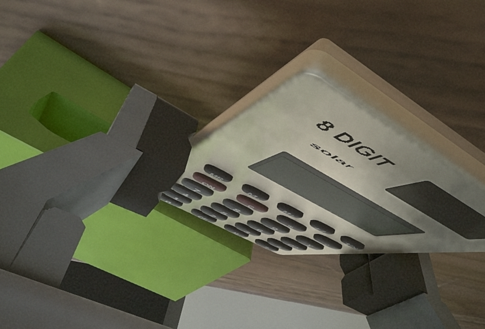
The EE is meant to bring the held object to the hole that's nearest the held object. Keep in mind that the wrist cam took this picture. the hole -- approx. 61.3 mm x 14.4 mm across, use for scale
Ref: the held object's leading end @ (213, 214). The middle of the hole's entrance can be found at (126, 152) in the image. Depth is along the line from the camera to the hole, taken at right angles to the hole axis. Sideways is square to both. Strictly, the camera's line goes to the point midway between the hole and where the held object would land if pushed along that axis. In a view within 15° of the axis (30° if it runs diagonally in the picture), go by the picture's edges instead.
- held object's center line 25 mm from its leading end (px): (251, 206)
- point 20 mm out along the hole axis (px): (153, 118)
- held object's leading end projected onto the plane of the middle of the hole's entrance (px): (198, 225)
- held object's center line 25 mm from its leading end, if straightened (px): (260, 179)
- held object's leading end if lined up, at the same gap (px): (138, 137)
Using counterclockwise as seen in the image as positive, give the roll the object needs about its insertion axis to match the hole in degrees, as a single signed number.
-2
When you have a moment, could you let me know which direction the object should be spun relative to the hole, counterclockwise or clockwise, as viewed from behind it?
Clockwise
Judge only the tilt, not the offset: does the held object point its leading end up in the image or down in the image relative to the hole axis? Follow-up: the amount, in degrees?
6 deg up
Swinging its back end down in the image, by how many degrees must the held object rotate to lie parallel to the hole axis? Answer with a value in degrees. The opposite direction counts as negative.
-6
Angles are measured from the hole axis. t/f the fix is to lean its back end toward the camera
false
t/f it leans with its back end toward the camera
true
